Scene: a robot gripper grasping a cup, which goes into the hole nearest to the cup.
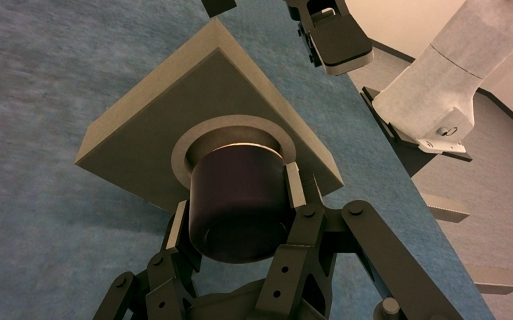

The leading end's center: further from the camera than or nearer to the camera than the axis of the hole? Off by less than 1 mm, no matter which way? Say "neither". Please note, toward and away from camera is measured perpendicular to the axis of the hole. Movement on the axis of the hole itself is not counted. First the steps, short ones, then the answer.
Leading end at (241, 178), hole at (235, 163)
Gap along the axis ≈ 9.0 mm
Pushed straight in, it lands at (240, 167)
Its miss has a component of 4.6 px further from the camera
Scale that way ≈ 1.1 px/mm
Offset = 4.6 / 1.1 = 4.2 mm
=> Further
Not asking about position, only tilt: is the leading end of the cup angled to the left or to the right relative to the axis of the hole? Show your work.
Leading end at (241, 178)
30 mm back along its center line: (245, 218)
If it were straight, that would be at (246, 220)
The difference has a component of 1.6 px to the left
At about 1.88 px/mm, that's 1.6 / 1.88 = 0.9 mm
Its rear end leans asin(0.9 / 30) = 2° that way, so its leading end points to the right
=> Right
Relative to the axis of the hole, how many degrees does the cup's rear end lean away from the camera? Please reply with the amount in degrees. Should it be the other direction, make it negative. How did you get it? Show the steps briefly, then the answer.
Leading end at (241, 178)
30 mm back along its center line: (245, 218)
If it were straight, that would be at (246, 220)
The difference has a component of 1.9 px nearer to the camera
At about 1.03 px/mm, that's 1.9 / 1.03 = 1.8 mm
Its rear end leans asin(1.8 / 30) = 3° that way, so its leading end points further from the camera
=> -3
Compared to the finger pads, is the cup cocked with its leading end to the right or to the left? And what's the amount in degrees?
0°
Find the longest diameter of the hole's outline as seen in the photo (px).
100 px
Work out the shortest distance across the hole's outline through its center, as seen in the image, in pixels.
67 px
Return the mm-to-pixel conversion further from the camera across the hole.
1.1
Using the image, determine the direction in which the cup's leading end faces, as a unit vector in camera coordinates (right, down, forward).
[-0.10, -0.68, 0.73]
